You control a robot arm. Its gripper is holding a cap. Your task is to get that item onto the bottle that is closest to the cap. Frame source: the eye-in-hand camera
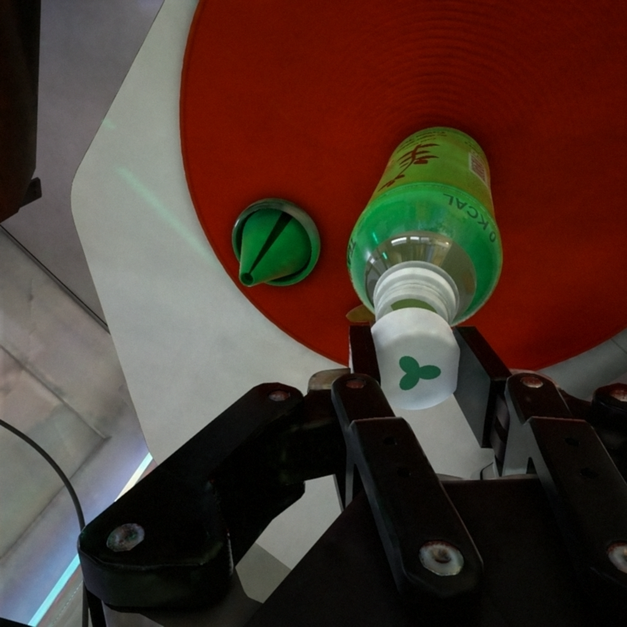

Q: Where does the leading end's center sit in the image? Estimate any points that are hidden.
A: (408, 346)

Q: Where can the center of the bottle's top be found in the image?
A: (411, 325)

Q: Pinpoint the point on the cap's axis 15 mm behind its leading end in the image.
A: (416, 370)

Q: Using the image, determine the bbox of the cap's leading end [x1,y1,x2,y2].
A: [364, 306, 453, 383]

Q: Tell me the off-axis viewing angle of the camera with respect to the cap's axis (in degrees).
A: 32 degrees

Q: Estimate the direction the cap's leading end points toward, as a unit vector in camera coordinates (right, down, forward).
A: [0.01, -0.45, 0.89]

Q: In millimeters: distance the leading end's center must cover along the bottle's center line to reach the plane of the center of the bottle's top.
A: 11.5 mm

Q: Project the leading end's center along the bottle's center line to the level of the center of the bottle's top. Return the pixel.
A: (411, 328)

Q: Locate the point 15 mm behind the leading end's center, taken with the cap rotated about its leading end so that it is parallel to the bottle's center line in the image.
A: (404, 372)

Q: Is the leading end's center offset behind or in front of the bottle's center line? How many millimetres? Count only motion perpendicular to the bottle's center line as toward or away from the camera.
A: behind, 1.6 mm

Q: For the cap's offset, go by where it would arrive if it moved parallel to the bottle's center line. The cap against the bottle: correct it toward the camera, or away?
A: toward the camera

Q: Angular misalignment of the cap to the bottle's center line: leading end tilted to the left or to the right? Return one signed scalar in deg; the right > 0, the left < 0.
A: -13

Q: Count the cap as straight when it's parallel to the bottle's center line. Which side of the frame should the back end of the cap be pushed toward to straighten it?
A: Left
